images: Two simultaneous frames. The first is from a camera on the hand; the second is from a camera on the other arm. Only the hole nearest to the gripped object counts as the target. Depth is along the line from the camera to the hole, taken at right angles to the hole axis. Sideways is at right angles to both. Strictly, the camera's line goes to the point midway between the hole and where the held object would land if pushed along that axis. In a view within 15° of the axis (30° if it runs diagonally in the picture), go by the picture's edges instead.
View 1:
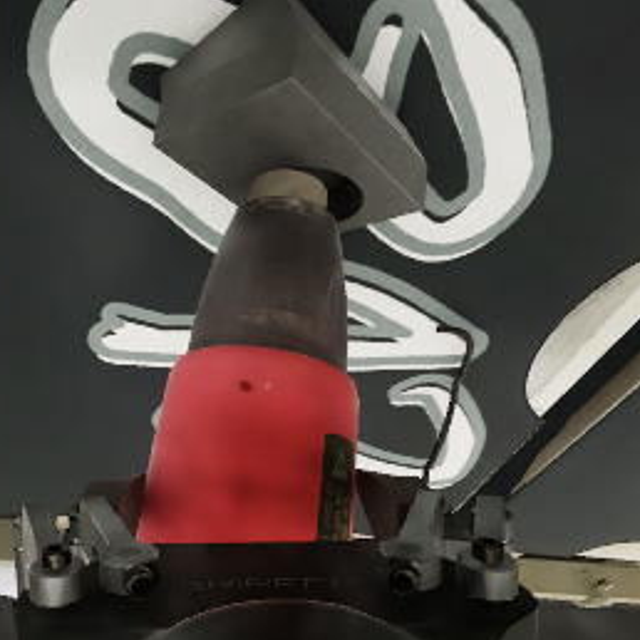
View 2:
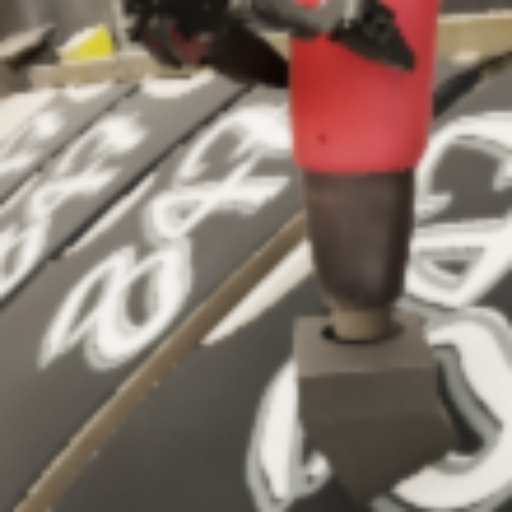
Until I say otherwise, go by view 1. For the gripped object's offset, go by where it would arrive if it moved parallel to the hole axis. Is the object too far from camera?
No

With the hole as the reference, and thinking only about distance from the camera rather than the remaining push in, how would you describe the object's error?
Closer to the camera than the target

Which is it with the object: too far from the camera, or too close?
Too close to the camera, 10.2 mm.

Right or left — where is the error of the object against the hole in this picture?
Left

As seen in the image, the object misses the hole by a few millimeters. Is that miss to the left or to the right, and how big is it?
To the left, 8.7 mm
